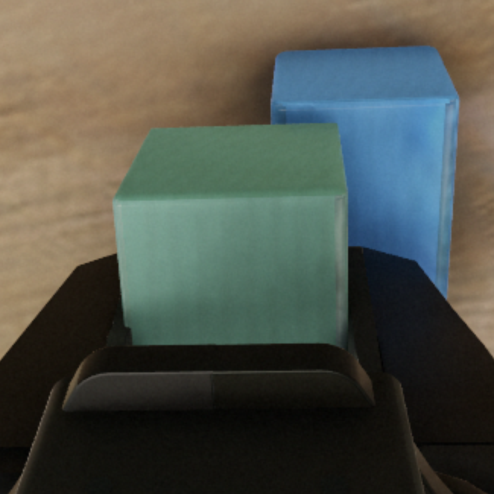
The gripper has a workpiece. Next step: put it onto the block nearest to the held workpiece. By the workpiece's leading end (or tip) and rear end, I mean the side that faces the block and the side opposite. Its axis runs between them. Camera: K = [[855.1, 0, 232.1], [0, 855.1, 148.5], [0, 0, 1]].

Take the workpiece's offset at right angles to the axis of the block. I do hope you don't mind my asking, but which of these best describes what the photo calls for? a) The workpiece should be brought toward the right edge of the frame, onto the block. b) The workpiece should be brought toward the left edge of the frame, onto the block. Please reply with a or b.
a

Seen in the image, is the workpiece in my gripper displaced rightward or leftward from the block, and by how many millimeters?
Leftward, 19 mm

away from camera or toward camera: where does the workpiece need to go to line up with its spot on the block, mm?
toward camera, 3 mm

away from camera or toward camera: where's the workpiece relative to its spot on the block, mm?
away from camera, 3 mm

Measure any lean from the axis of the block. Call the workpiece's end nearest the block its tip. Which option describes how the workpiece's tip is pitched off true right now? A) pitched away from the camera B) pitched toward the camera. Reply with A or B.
A

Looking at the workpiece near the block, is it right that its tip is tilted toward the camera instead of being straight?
No
